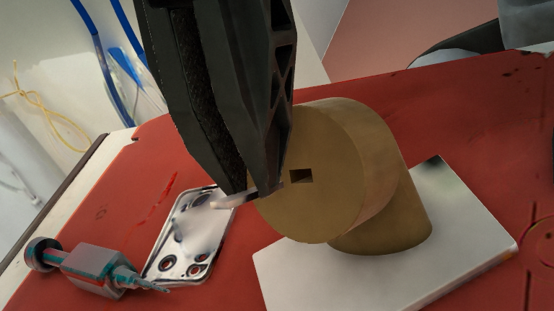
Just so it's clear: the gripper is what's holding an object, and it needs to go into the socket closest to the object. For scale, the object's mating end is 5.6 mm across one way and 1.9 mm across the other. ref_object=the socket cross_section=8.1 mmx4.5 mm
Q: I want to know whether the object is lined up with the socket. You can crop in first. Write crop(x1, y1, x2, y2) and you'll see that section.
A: crop(200, 90, 360, 250)
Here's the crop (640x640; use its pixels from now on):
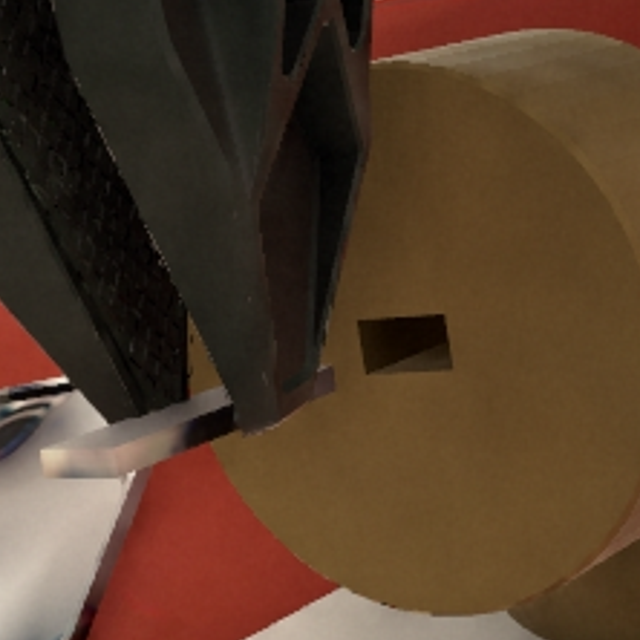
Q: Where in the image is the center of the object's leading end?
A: [311, 375]
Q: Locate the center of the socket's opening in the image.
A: [404, 344]
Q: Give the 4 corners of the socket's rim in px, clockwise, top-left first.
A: [356, 320], [444, 313], [453, 370], [365, 375]
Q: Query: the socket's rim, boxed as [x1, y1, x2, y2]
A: [356, 313, 453, 375]
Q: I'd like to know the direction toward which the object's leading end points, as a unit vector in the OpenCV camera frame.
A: [0.49, -0.14, 0.86]
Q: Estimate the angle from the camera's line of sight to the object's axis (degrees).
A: 31
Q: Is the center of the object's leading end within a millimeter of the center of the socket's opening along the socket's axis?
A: no
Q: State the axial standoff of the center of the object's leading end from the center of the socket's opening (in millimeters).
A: 13.7
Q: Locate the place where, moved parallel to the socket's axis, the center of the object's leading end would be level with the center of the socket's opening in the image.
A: [406, 338]
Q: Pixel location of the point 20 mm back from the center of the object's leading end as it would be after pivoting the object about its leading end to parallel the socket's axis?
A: [150, 438]
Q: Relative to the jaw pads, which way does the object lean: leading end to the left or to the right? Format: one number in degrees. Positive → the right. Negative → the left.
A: 1
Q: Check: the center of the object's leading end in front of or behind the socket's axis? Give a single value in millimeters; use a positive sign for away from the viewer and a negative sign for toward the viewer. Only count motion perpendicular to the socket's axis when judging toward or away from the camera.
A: -0.4
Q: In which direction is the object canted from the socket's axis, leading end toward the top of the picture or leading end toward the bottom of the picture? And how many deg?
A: 1° down
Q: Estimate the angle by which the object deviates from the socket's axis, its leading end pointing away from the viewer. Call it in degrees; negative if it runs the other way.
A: 4
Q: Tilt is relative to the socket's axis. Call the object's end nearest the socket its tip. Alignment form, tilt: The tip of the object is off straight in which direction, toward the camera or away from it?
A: The tip is off straight by 4° away from the camera.
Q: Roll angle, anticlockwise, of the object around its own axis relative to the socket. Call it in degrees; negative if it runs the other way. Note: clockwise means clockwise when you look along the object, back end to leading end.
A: -1
